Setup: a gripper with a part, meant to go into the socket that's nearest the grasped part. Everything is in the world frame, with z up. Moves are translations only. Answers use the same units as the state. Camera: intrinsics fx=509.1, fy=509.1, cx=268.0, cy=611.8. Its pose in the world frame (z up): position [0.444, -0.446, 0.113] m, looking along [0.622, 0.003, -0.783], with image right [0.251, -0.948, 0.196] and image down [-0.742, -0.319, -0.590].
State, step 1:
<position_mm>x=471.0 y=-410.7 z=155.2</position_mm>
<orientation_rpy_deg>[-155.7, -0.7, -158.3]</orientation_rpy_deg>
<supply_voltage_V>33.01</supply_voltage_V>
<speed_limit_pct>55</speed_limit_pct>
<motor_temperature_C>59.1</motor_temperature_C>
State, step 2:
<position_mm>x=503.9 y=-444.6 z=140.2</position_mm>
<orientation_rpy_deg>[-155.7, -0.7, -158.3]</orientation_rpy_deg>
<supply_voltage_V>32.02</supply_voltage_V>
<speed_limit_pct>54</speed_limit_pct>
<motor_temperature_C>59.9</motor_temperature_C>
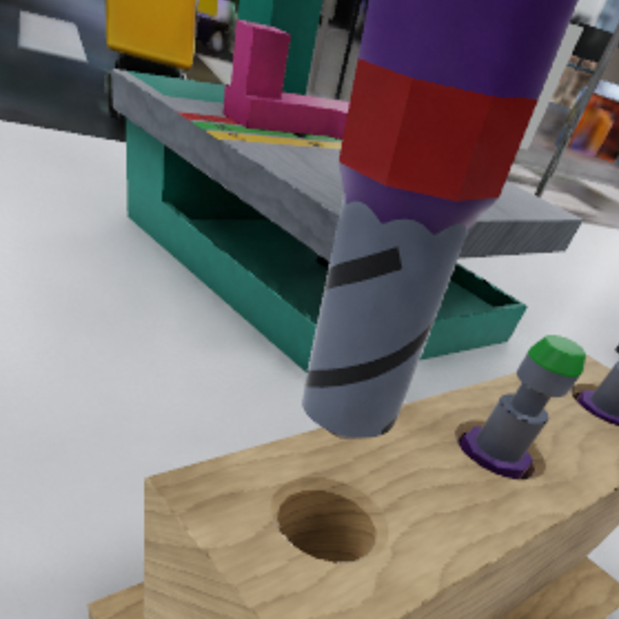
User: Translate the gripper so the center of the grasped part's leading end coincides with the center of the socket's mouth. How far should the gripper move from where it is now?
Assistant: x=3.6 y=-2.9 z=-17.1
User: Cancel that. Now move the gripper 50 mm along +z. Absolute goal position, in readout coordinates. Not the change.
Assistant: x=503.9 y=-444.6 z=190.2
